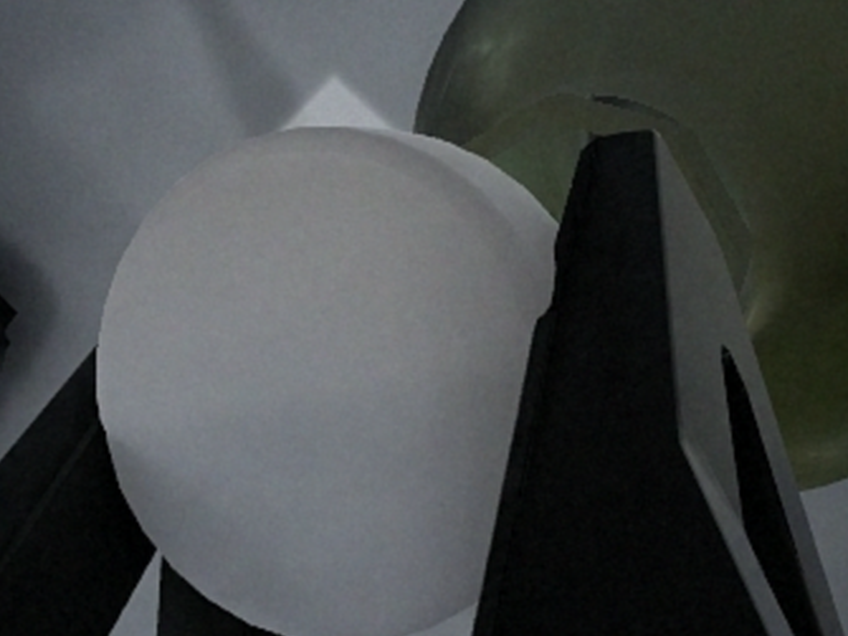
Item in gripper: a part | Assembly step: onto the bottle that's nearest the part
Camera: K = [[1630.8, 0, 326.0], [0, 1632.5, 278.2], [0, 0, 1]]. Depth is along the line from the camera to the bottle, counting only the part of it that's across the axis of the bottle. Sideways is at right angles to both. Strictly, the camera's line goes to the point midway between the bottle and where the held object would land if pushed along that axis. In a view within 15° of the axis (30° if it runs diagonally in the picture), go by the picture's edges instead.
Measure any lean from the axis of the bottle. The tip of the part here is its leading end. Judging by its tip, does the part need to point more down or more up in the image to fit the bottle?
up

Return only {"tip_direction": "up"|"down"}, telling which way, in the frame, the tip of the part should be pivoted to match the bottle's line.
{"tip_direction": "up"}

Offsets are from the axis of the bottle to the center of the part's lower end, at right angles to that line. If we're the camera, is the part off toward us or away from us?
away from us

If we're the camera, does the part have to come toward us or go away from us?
toward us

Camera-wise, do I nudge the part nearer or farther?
nearer
